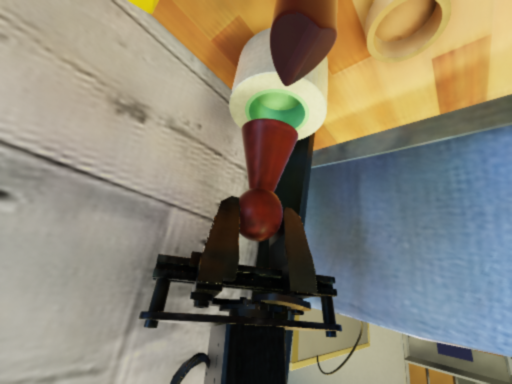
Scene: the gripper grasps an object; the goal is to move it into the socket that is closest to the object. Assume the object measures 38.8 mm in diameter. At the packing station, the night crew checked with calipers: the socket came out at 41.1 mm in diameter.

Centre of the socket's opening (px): (276, 114)
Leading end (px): (269, 133)
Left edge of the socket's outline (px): (248, 111)
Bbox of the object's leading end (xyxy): [241, 117, 298, 145]
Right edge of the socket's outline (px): (304, 118)
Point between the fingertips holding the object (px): (256, 209)
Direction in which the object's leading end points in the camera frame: [0.14, -0.97, 0.22]
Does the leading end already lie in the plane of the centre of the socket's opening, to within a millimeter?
No
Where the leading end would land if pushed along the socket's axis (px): (273, 109)
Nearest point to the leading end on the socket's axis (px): (273, 138)
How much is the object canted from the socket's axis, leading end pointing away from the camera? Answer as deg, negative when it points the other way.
-9
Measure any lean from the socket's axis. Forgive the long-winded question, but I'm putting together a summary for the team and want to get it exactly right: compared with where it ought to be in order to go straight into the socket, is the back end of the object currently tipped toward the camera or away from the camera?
Away
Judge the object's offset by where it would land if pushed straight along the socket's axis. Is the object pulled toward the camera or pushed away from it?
pulled
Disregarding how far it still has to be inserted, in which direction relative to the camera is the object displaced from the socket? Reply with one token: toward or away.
toward
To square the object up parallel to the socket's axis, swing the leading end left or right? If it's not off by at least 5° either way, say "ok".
ok
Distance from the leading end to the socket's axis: 5.9 mm
